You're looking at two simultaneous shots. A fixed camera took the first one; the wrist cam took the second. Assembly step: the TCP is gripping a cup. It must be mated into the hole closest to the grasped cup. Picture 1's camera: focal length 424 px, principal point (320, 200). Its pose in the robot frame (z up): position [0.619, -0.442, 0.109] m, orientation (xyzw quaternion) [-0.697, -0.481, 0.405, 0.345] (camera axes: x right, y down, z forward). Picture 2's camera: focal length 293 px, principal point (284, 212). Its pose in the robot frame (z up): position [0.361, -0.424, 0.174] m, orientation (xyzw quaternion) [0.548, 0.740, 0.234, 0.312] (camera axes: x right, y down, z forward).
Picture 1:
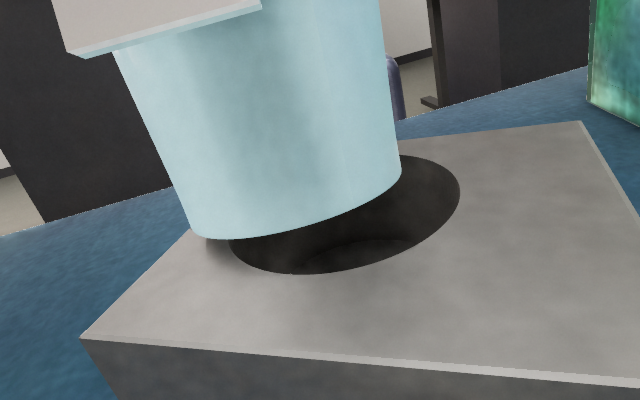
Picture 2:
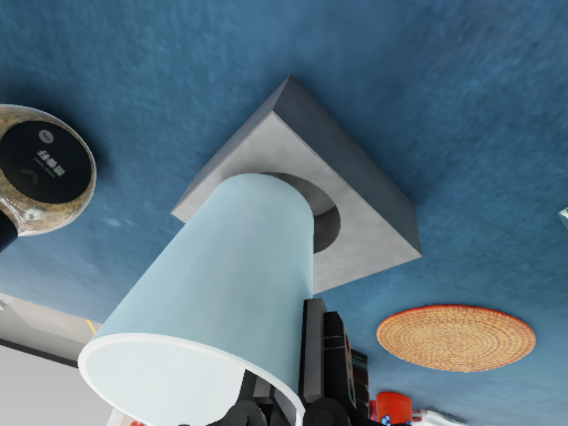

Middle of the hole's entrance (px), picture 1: (339, 201)
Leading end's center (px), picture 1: (296, 192)
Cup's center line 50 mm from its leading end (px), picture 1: (248, 26)
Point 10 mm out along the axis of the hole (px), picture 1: (332, 173)
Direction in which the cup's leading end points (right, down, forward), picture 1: [0.25, 0.92, 0.29]
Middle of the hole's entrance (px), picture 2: (281, 219)
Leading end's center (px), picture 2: (259, 221)
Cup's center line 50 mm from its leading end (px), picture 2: (236, 284)
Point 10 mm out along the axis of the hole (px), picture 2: (278, 231)
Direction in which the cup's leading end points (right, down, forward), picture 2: [0.16, -0.58, 0.80]
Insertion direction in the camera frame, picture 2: [0.20, -0.69, 0.70]
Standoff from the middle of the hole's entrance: 7.3 mm
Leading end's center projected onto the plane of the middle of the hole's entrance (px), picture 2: (262, 213)
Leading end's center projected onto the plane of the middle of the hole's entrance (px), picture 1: (301, 212)
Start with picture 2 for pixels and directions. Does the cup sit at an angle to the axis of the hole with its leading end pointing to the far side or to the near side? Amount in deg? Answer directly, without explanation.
Far side, 9.0°
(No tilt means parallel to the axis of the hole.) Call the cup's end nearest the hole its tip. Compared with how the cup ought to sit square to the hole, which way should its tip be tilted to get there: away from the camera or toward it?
Toward it
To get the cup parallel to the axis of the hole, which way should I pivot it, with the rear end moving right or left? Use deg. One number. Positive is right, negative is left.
-0.4
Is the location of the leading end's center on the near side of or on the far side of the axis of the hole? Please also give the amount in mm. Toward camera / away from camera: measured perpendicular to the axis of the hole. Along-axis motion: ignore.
Near side, 0.5 mm
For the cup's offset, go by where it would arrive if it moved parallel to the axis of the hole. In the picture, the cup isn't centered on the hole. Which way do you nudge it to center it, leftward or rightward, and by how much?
Rightward, 12.5 mm
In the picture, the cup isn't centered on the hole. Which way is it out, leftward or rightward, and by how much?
Leftward, 12.5 mm
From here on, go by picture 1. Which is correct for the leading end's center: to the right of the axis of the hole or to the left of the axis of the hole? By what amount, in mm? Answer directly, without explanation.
Left, 12.5 mm
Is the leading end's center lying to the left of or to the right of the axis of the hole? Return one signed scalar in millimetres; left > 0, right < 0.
12.5
